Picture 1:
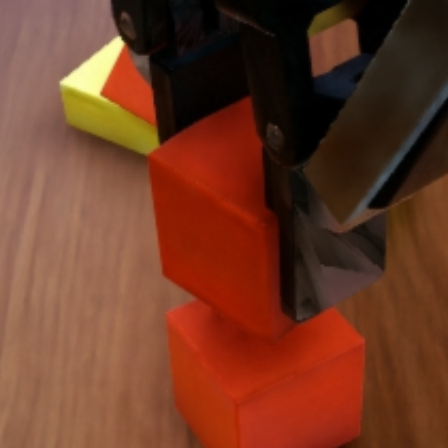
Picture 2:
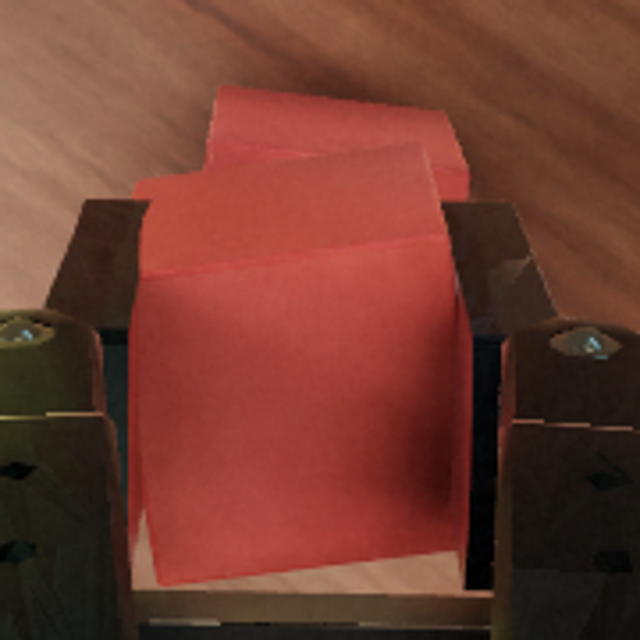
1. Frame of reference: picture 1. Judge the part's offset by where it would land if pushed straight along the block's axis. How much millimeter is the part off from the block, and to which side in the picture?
1 mm to the right

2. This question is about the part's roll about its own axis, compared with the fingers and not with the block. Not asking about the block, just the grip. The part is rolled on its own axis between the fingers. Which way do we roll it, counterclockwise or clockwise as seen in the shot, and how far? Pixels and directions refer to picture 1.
Clockwise, 9°

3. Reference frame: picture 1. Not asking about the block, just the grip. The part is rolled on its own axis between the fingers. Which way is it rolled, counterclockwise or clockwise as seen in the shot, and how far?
Counterclockwise, 9°

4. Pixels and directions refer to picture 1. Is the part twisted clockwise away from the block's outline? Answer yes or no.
No

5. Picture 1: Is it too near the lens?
No

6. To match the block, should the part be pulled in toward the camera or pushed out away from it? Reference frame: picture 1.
Pulled in
